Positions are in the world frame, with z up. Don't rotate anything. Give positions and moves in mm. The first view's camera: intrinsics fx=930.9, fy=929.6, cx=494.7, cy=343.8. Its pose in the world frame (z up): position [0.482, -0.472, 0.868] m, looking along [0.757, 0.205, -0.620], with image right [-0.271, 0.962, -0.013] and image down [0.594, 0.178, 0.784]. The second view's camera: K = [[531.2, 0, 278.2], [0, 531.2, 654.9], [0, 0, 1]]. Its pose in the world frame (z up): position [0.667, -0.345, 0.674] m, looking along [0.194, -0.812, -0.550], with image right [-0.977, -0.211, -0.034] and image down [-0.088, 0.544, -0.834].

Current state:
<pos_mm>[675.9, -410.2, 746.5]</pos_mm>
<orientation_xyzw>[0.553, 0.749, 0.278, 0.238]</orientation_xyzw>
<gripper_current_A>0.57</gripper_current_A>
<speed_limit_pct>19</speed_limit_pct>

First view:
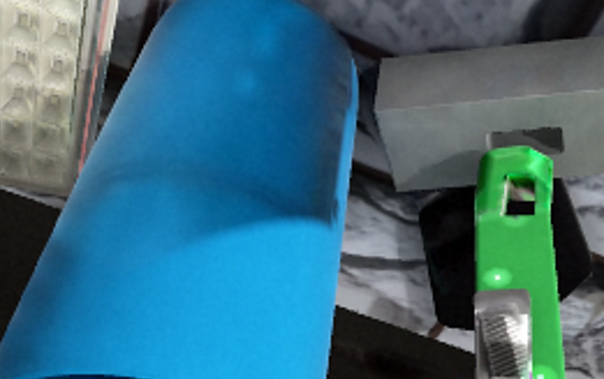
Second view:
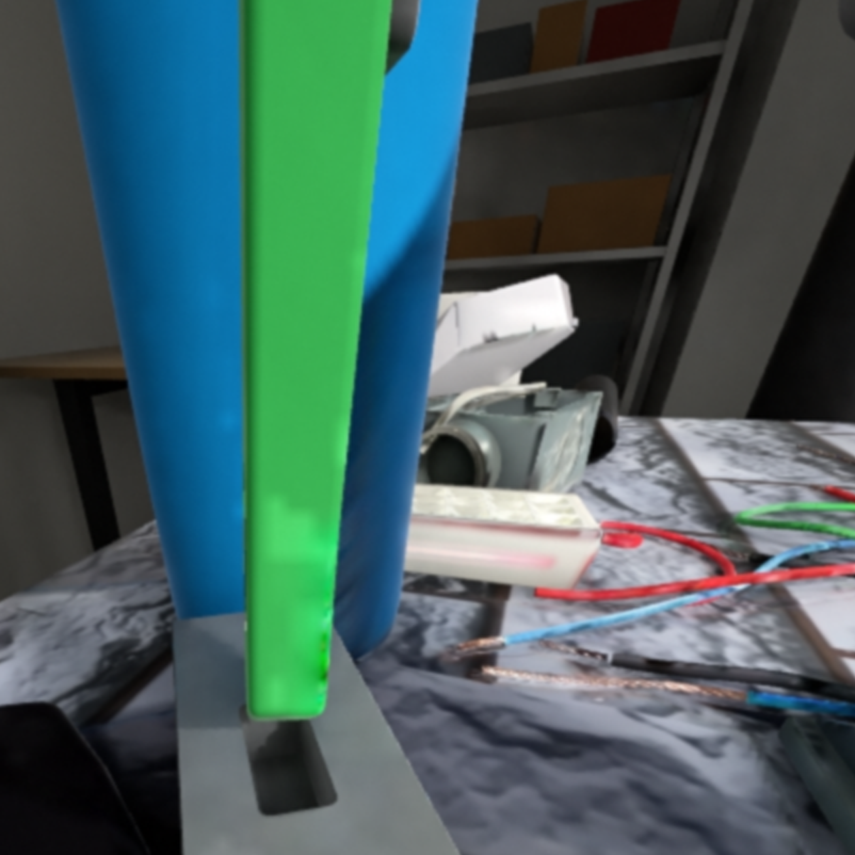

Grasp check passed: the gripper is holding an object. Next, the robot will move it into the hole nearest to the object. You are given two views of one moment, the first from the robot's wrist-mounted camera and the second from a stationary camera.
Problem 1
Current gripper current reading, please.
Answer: 0.57 A
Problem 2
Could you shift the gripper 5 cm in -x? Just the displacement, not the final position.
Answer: [-50.0, 0.0, 0.0]
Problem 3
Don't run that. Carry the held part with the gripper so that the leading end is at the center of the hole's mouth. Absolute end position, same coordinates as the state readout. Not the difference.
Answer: [674.7, -406.6, 739.7]
